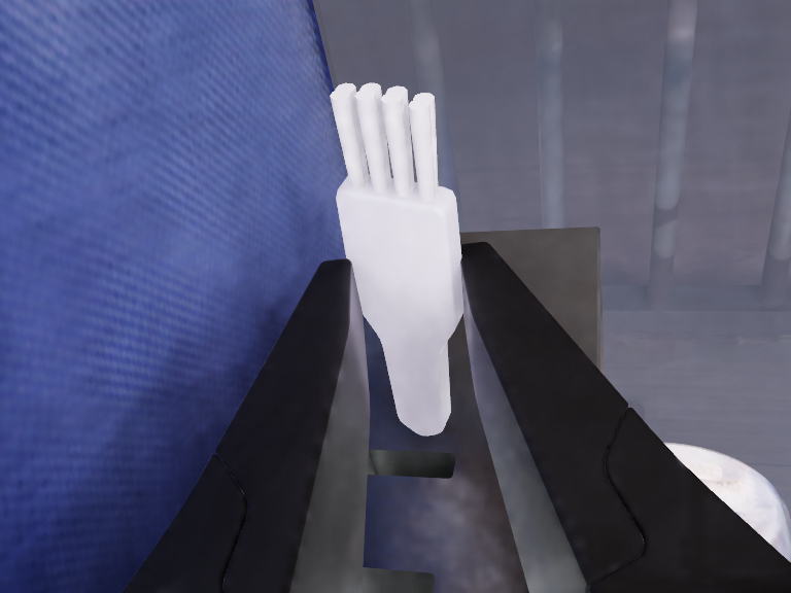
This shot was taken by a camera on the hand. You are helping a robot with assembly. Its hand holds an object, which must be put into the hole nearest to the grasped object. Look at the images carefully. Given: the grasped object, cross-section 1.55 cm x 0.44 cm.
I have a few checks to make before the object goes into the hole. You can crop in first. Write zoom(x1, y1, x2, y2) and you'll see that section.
zoom(290, 70, 720, 500)
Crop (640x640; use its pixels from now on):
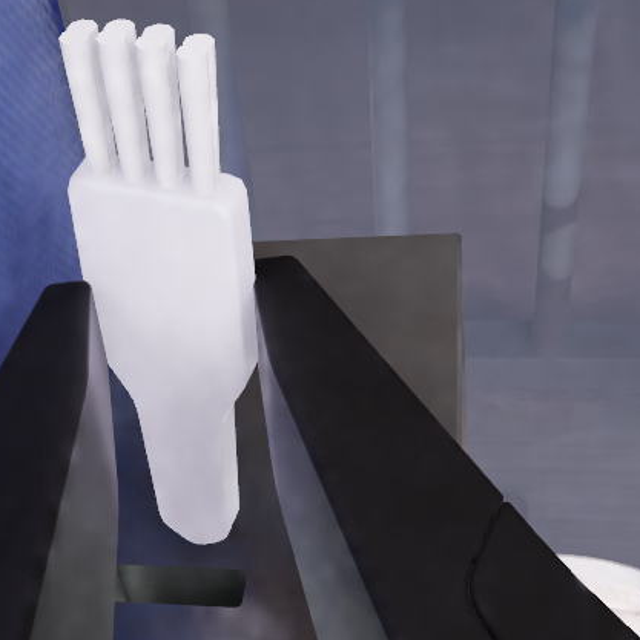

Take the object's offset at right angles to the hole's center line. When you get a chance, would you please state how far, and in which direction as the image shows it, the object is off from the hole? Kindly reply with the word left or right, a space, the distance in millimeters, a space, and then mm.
right 4.6 mm

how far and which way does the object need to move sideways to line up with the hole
4.6 mm left

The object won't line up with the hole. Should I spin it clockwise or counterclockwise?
Spin it 12° counterclockwise.

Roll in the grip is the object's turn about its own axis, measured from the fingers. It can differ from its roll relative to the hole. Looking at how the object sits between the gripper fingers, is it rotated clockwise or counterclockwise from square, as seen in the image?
Clockwise

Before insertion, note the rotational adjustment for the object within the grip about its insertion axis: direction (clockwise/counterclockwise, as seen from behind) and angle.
Counterclockwise, 26°

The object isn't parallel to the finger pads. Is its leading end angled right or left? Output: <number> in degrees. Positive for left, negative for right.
0

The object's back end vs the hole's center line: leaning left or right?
Right

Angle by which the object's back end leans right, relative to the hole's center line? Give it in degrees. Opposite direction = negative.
+4

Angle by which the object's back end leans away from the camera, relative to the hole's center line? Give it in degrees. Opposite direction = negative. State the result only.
-7

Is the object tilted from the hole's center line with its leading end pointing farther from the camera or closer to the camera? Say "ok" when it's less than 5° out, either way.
Farther

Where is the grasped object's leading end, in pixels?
x=202, y=530

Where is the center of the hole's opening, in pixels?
x=175, y=585

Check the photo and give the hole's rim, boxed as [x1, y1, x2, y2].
[103, 564, 247, 607]

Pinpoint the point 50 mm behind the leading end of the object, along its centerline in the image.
x=153, y=171

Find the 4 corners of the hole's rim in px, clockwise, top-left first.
x=113, y=564, x=247, y=569, x=241, y=607, x=103, y=600

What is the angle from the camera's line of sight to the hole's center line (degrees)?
40°

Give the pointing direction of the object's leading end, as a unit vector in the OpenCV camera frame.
[0.11, 0.70, 0.71]

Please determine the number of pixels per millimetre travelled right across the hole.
8.5

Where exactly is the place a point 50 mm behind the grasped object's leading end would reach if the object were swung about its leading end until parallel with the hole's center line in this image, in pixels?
x=103, y=140

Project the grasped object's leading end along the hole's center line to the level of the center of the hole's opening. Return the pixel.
x=215, y=580
